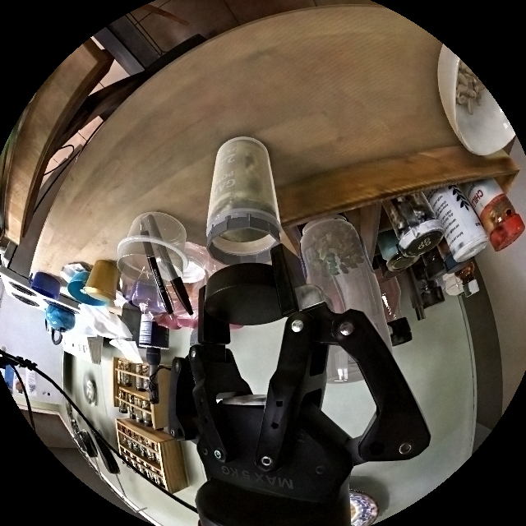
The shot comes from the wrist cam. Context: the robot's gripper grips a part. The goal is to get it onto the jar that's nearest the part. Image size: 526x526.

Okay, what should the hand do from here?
Tilt the part's back end 11° away from the viewer, pivoting on its leading end. Move the part 2 mm to the left and 7 mm toward the viewer. Then push it straight on.
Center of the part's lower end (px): (249, 289)
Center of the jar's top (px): (244, 250)
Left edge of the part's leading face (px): (206, 290)
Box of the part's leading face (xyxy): [205, 262, 293, 308]
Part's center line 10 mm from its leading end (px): (250, 304)
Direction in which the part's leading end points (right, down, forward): [-0.06, -0.78, 0.63]
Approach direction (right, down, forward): [-0.08, -0.88, 0.47]
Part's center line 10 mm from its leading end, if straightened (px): (250, 305)
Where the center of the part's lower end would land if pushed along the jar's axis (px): (248, 256)
